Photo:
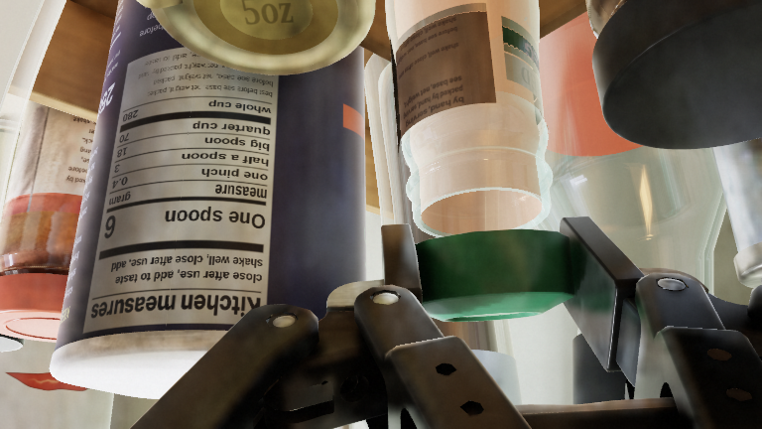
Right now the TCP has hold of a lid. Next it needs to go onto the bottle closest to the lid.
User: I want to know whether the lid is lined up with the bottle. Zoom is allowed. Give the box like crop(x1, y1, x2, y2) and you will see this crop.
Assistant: crop(390, 110, 640, 360)
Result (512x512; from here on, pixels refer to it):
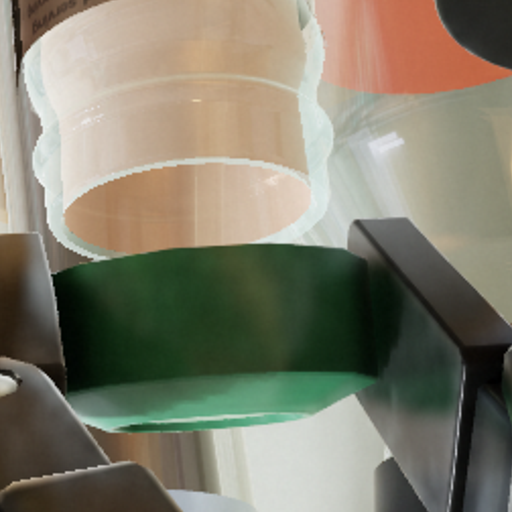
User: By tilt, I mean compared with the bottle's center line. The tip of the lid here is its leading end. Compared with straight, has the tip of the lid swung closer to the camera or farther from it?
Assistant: closer
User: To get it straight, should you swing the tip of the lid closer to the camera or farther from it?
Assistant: farther
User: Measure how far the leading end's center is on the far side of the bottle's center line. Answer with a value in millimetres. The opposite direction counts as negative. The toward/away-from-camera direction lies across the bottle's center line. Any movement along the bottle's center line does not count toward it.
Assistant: 0
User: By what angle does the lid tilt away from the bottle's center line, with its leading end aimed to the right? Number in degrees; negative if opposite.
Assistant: 0
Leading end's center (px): (193, 278)
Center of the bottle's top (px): (186, 218)
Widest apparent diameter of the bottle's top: 285 px
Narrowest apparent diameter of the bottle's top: 109 px
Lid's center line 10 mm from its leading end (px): (201, 360)
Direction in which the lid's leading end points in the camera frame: [-0.06, -0.97, 0.23]
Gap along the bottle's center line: 8 mm
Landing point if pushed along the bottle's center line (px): (188, 218)
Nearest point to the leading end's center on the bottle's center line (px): (192, 277)
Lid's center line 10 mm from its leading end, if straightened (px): (200, 357)
